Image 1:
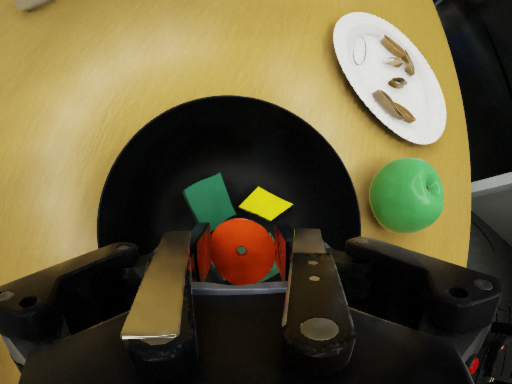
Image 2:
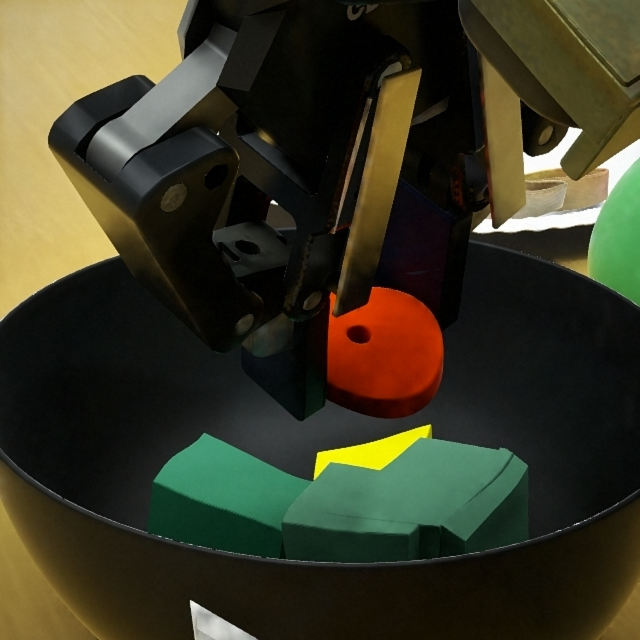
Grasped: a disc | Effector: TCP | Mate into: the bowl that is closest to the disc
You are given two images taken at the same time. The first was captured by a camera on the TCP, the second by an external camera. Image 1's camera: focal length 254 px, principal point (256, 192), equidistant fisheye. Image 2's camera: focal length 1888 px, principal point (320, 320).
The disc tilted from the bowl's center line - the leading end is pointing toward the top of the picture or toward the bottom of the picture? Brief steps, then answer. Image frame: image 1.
Leading end at (242, 251)
10 mm back along its center line: (242, 257)
If it were straight, that would be at (247, 252)
The difference has a component of 5.0 px toward the bottom of the picture
At about 1.95 px/mm, that's 5.0 / 1.95 = 2.6 mm
Its tail end leans asin(2.6 / 10) = 15° that way, so its leading end points toward the top of the picture
So: Up
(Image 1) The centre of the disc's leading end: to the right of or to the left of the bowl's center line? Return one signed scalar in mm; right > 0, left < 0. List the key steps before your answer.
Leading end at (242, 251), bowl at (242, 225)
Gap along the axis ≈ 7.6 mm
Pushed straight in, it lands at (240, 250)
Its miss has a component of 2.3 px left
Scale that way ≈ 1.7 px/mm
Offset = 2.3 / 1.7 = 1.4 mm
So: -1.4
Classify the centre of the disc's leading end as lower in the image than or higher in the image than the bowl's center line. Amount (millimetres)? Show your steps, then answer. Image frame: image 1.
Leading end at (242, 251), bowl at (242, 225)
Gap along the axis ≈ 7.6 mm
Pushed straight in, it lands at (240, 250)
Its miss has a component of 24.8 px toward the bottom of the picture
Scale that way ≈ 1.73 px/mm
Offset = 24.8 / 1.73 = 14.3 mm
So: 14.3 mm lower
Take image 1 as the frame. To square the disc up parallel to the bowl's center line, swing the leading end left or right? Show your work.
Leading end at (242, 251)
10 mm back along its center line: (242, 257)
If it were straight, that would be at (247, 252)
The difference has a component of 4.5 px left
At about 1.92 px/mm, that's 4.5 / 1.92 = 2.3 mm
Its tail end leans asin(2.3 / 10) = 13° that way, so its leading end points right
So: Left
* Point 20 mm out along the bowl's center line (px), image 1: (251, 223)
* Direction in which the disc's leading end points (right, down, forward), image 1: [-0.03, -0.08, 1.00]
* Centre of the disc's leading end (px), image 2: (368, 363)
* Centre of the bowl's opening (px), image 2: (332, 368)
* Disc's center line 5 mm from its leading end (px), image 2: (368, 348)
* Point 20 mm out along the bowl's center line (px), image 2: (334, 291)
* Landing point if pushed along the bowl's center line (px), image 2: (367, 393)
